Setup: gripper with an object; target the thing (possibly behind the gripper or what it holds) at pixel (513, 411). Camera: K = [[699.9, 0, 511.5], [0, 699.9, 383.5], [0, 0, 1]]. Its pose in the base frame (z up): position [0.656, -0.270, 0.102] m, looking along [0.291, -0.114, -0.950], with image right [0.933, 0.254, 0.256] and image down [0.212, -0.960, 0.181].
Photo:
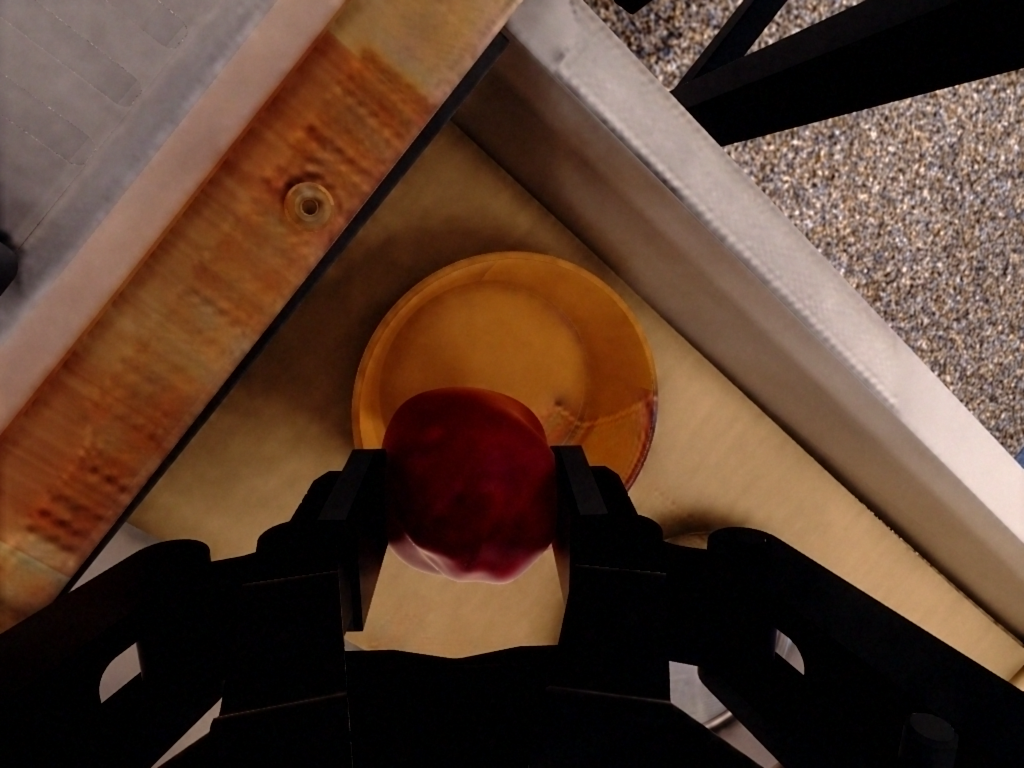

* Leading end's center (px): (463, 462)
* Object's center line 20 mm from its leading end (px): (473, 493)
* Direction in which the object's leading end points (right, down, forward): [-0.18, -0.24, 0.96]
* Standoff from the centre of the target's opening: 7.6 mm
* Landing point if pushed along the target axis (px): (458, 453)
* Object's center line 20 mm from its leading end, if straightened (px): (480, 488)

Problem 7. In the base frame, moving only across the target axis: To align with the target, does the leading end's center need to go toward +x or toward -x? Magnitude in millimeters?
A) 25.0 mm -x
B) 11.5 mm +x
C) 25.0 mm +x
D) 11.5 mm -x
B

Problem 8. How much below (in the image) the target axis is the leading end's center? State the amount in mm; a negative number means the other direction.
10.3

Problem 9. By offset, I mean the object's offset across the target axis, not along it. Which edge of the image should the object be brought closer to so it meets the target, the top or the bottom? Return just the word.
top

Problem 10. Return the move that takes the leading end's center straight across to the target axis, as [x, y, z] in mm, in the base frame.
[11.5, 13.8, 0.0]

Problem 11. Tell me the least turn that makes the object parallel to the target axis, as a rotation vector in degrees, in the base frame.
[-4, 3, 0]

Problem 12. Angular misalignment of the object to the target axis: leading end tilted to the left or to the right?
Right

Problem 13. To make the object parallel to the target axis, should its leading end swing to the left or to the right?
Left

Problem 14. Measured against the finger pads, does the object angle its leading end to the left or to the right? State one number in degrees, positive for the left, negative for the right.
8

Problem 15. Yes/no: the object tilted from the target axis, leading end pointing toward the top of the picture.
Yes

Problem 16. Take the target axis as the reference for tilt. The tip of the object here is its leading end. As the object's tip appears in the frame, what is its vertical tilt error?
Tip tilted up
